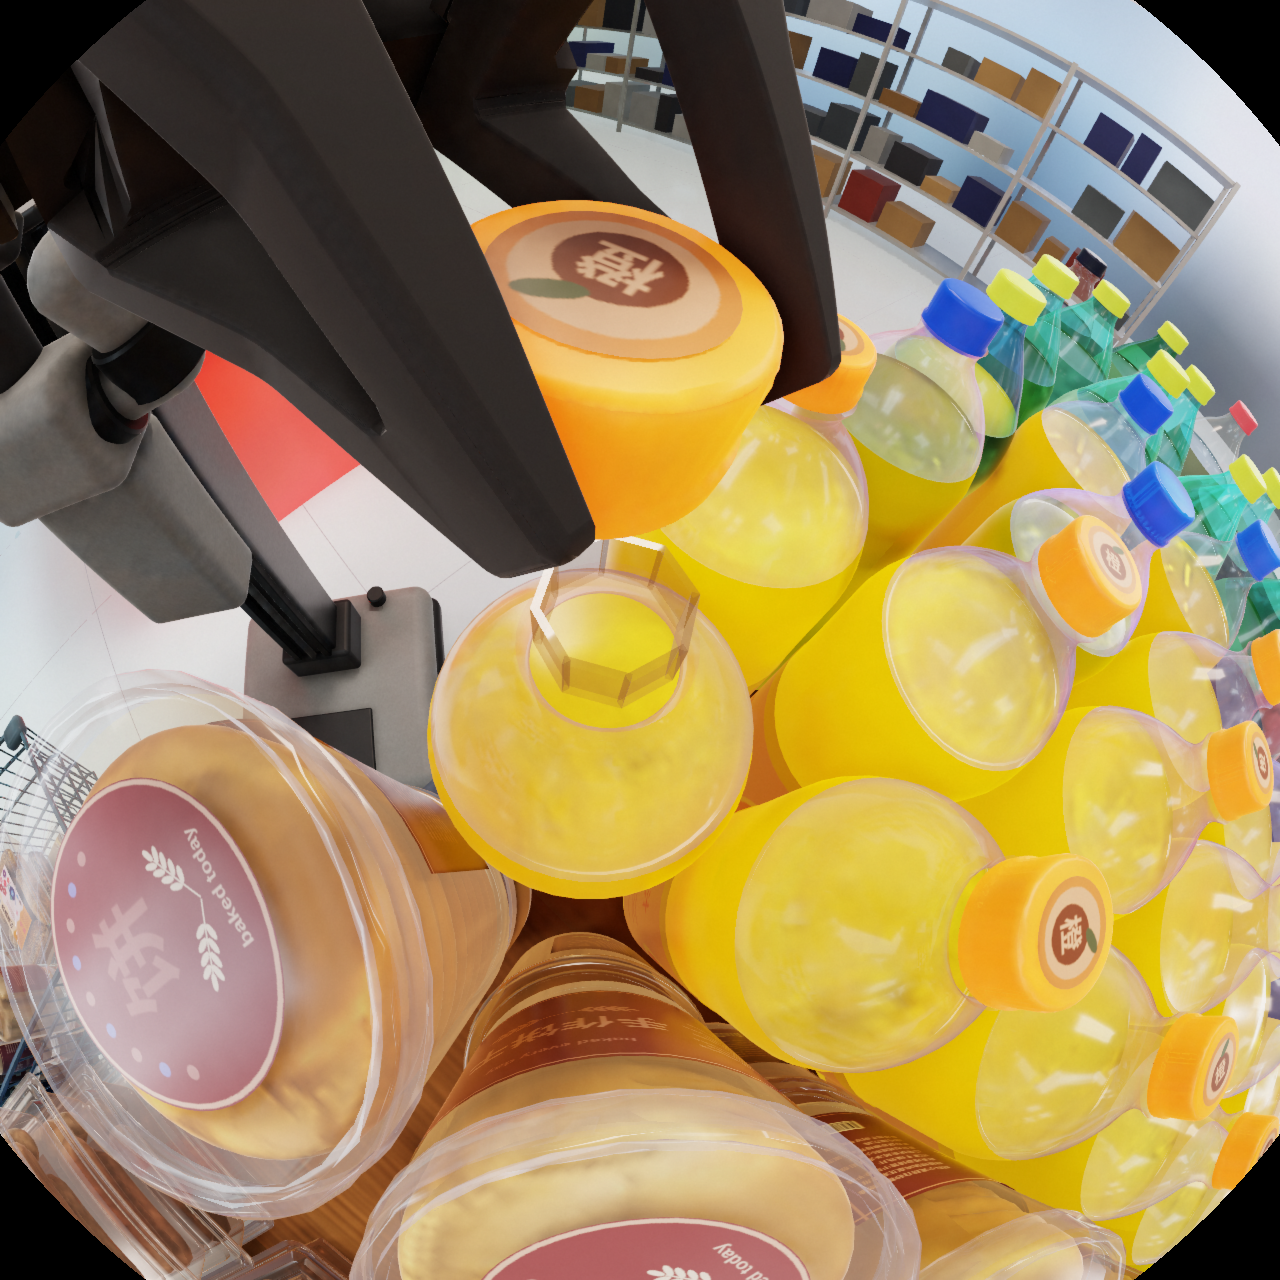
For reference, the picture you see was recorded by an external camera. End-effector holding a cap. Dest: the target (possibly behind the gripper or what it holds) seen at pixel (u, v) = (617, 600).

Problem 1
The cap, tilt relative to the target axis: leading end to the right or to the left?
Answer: left
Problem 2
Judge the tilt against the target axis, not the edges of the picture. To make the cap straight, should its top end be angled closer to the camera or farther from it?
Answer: It should be angled farther from the camera.
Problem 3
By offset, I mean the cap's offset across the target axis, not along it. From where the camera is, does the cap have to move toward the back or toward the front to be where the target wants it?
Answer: front
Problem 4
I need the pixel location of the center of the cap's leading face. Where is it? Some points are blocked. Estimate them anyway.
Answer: (582, 403)
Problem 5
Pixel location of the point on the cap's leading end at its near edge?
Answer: (556, 536)
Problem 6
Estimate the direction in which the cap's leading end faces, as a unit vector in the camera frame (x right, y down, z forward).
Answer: [-0.24, 0.31, 0.92]
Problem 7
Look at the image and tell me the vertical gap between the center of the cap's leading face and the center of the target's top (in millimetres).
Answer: 35.8
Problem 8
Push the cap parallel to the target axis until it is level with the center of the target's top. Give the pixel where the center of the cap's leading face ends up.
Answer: (571, 580)
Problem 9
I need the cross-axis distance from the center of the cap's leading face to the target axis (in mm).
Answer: 7.7
